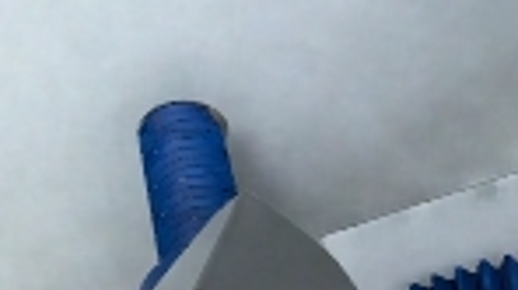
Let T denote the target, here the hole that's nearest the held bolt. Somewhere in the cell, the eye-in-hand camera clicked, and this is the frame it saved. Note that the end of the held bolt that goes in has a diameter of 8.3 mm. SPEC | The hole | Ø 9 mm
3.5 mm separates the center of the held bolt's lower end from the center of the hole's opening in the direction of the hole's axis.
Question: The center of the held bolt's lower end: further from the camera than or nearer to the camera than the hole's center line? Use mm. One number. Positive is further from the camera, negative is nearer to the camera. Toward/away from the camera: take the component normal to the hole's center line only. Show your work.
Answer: Leading end at (180, 135), hole at (183, 133)
Gap along the axis ≈ 3.5 mm
Pushed straight in, it lands at (179, 109)
Its miss has a component of 23.4 px nearer to the camera
Scale that way ≈ 6.82 px/mm
Offset = 23.4 / 6.82 = 3.4 mm
Final answer: -3.4

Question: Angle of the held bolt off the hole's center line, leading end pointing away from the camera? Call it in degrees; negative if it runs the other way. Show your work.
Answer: Leading end at (180, 135)
10 mm back along its center line: (194, 206)
If it were straight, that would be at (182, 214)
The difference has a component of 6.4 px nearer to the camera
At about 6.92 px/mm, that's 6.4 / 6.92 = 0.9 mm
Its back end leans asin(0.9 / 10) = 5° that way, so its leading end points further from the camera
Final answer: 5

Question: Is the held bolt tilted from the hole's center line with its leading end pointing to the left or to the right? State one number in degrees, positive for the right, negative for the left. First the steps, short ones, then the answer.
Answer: Leading end at (180, 135)
10 mm back along its center line: (194, 206)
If it were straight, that would be at (182, 214)
The difference has a component of 12.0 px to the right
At about 10.84 px/mm, that's 12.0 / 10.84 = 1.1 mm
Its back end leans asin(1.1 / 10) = 6° that way, so its leading end points to the left
Final answer: -6

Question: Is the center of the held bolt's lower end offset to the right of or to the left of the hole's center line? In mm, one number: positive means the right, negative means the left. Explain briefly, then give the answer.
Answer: Leading end at (180, 135), hole at (183, 133)
Gap along the axis ≈ 3.5 mm
Pushed straight in, it lands at (179, 109)
Its miss has a component of 2.9 px to the left
Scale that way ≈ 9.93 px/mm
Offset = 2.9 / 9.93 = 0.3 mm
Final answer: -0.3
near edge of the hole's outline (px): (182, 102)
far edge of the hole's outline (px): (183, 162)
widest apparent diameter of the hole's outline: 88 px
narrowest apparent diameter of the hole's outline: 60 px
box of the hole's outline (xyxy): [139, 102, 227, 162]
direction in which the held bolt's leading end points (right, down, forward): [-0.09, -0.64, 0.76]
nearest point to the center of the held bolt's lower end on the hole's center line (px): (183, 158)
